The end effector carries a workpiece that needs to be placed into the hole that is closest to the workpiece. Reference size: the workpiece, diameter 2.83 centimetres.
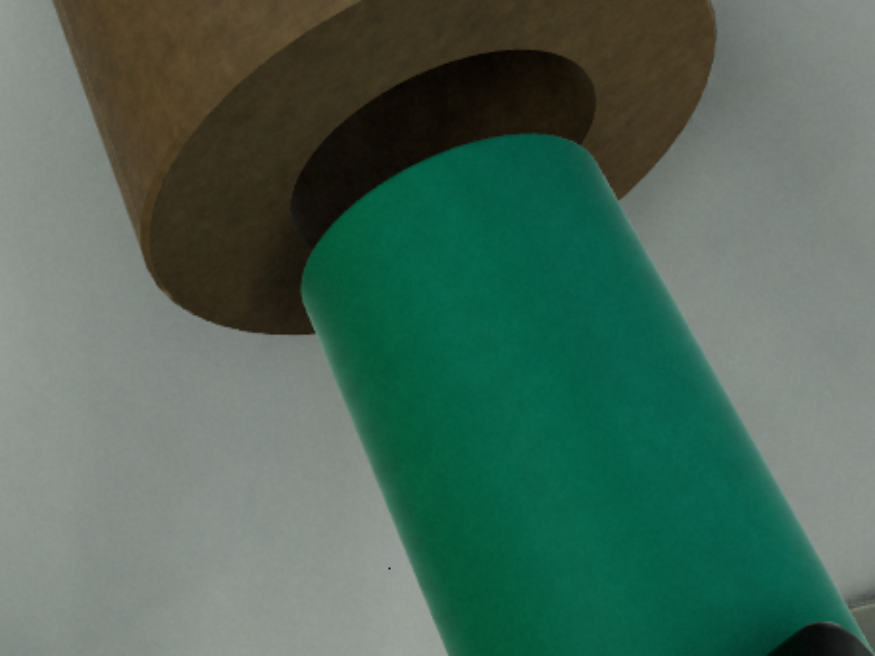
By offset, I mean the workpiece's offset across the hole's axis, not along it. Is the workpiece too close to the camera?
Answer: No.
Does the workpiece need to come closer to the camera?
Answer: Yes.
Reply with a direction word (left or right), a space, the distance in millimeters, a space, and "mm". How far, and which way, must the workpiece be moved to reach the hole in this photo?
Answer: right 2.5 mm
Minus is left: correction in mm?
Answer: 2.5 mm
